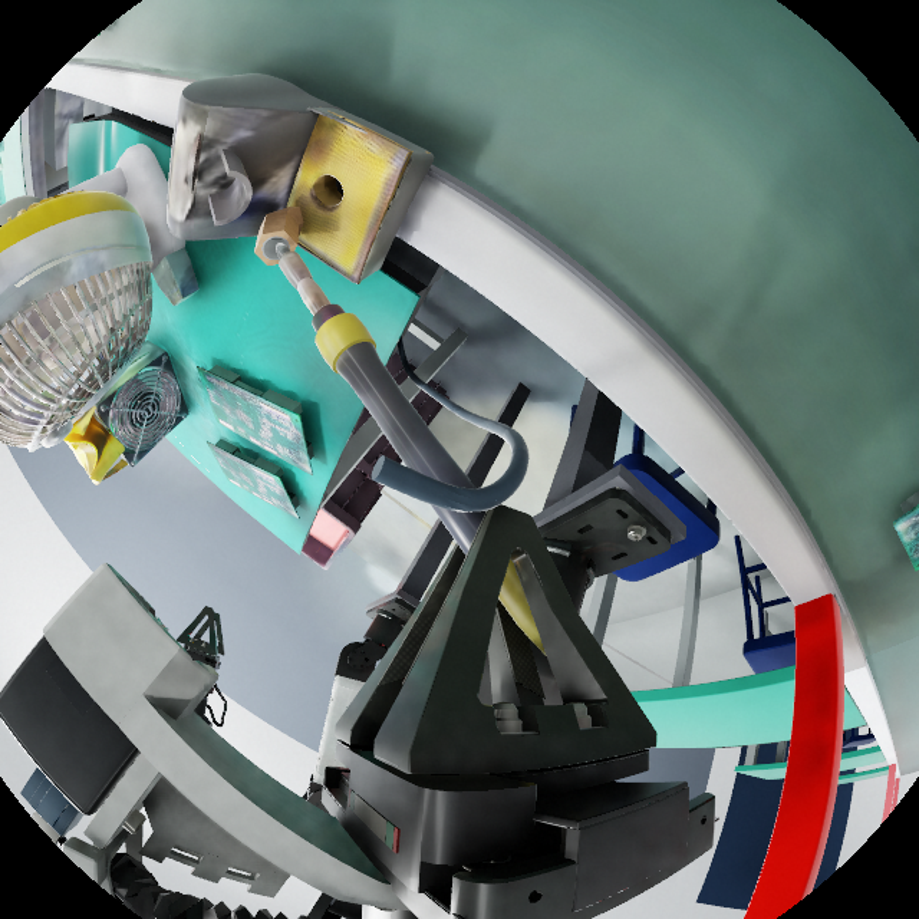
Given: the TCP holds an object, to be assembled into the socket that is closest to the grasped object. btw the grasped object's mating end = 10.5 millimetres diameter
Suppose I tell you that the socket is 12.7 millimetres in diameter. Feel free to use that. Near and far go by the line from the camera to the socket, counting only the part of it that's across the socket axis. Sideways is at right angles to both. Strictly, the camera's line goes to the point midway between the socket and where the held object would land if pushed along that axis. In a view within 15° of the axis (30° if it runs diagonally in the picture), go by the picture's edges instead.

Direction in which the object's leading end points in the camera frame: [-0.58, -0.79, 0.19]

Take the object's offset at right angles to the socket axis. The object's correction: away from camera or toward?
Away from the camera.

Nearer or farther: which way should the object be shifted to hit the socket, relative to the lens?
Farther
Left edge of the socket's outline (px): (263, 248)
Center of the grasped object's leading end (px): (278, 244)
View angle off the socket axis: 29 degrees

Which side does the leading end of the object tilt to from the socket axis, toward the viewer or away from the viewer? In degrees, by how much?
Toward, 2 degrees
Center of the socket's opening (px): (275, 248)

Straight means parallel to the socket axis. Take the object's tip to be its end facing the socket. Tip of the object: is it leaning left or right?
Left.

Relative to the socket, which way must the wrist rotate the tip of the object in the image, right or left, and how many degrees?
Right, 22 degrees
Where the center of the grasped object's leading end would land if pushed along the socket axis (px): (278, 243)
